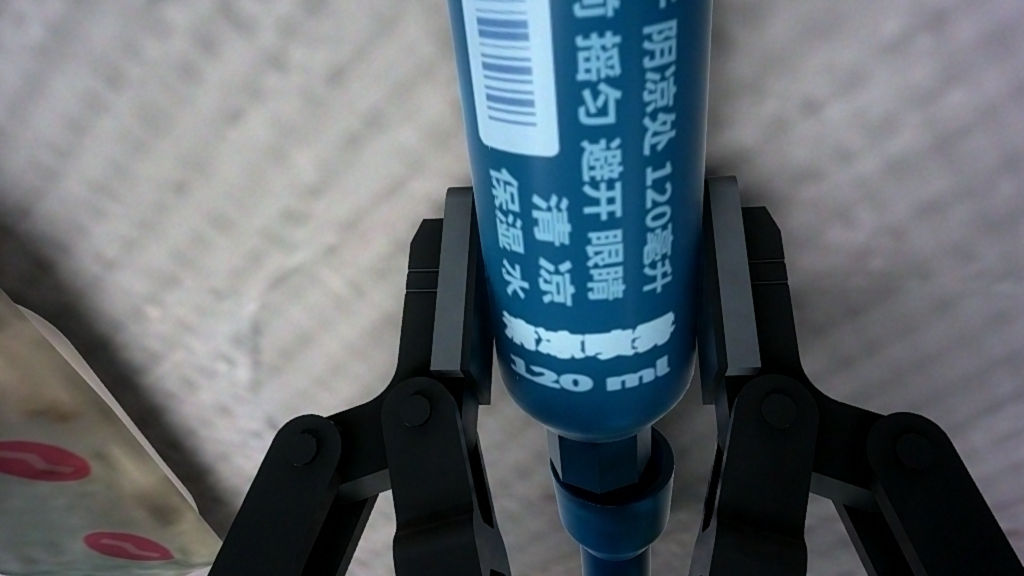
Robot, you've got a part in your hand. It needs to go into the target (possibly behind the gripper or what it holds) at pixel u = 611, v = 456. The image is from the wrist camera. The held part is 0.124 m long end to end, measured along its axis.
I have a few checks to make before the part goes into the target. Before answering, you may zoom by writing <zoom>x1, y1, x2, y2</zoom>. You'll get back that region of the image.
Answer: <zoom>350, 26, 900, 576</zoom>
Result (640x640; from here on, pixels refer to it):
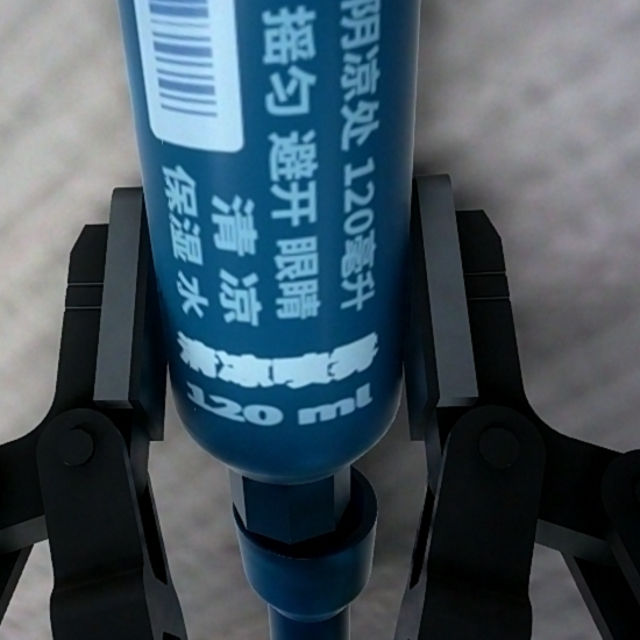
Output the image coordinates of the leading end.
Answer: (290, 498)
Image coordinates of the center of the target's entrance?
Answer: (304, 501)
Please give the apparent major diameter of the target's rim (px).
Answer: 123
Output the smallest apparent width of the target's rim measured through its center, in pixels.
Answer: 90
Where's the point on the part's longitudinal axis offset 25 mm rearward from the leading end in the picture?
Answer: (285, 397)
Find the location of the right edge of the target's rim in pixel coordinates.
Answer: (366, 499)
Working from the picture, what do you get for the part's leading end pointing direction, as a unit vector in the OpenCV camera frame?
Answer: [0.10, 0.83, 0.54]
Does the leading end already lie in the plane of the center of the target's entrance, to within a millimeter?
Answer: no
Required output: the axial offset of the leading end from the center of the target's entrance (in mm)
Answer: 3.0
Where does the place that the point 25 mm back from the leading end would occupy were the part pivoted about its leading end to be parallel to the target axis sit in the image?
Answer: (284, 397)
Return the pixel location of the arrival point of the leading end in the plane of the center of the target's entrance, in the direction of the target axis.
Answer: (291, 509)
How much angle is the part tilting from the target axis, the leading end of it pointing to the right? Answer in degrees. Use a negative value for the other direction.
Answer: 0
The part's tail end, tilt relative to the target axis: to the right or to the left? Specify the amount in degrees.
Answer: 0 deg
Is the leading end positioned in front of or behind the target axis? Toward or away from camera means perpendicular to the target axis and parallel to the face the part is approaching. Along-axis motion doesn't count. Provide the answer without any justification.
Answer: in front
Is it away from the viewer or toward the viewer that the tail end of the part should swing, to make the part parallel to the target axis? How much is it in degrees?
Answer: 0 deg
